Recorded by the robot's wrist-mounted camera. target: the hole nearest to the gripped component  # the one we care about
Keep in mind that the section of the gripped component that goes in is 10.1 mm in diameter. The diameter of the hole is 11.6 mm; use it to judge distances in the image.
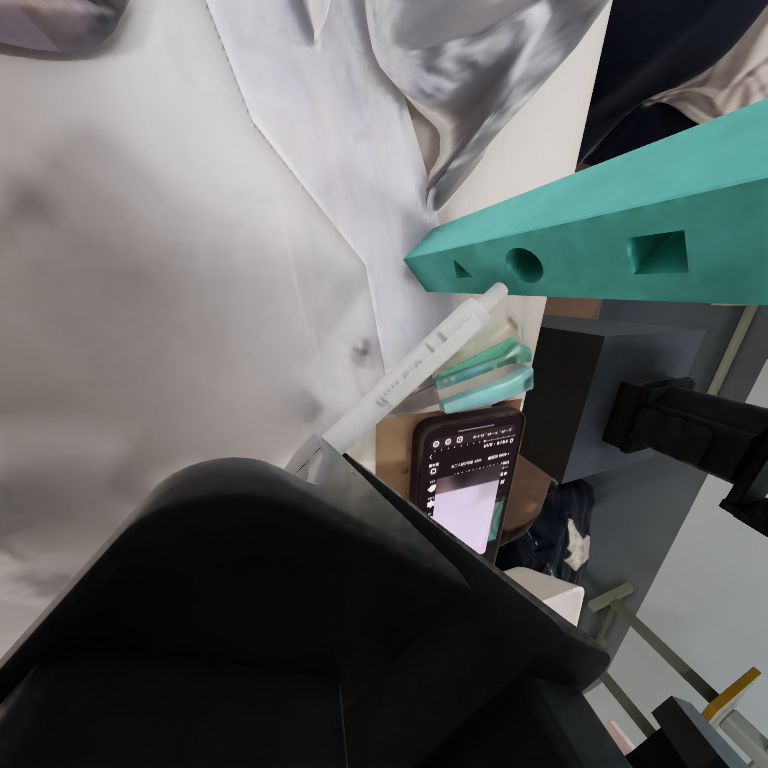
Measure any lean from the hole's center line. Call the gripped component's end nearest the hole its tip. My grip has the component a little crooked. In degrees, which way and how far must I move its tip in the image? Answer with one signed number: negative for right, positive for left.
4°

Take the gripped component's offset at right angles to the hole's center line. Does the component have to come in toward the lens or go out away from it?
in

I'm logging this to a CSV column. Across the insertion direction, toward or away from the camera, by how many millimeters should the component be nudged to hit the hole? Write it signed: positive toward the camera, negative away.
8

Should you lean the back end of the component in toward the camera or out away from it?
toward

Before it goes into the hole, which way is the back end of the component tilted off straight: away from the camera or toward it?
The back end is tilted 11° away from the camera.
